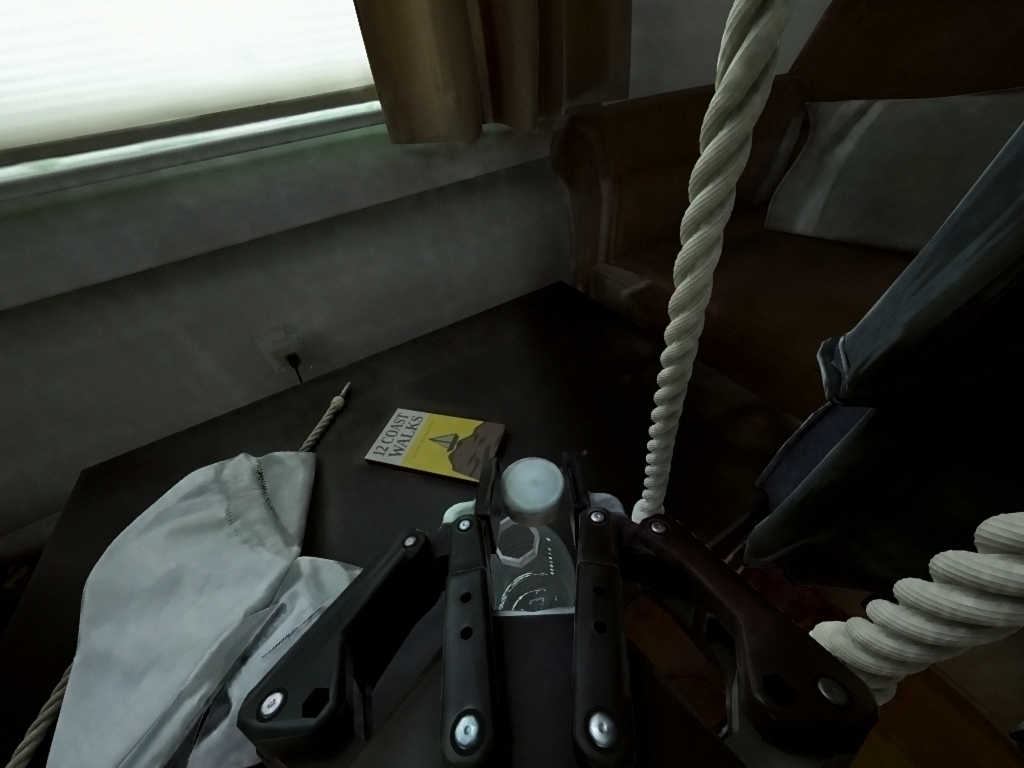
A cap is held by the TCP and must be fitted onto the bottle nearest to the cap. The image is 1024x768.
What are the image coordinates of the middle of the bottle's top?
[515, 536]
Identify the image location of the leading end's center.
[533, 497]
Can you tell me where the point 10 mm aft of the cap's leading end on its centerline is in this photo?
[531, 484]
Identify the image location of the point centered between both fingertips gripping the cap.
[531, 470]
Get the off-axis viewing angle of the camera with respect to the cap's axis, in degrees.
32 deg
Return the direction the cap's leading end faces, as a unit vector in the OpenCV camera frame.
[0.13, 0.77, 0.63]
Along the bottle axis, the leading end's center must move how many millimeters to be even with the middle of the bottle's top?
28.2 mm
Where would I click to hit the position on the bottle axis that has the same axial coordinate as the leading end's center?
[508, 511]
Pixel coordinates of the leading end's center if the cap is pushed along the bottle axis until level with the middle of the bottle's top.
[537, 523]
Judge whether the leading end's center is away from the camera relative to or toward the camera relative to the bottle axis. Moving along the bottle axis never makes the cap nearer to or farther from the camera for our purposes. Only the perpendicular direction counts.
Away
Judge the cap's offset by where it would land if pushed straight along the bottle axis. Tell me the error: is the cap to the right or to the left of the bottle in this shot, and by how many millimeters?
To the right, 12.7 millimeters
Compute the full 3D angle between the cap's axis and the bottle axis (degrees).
4 deg
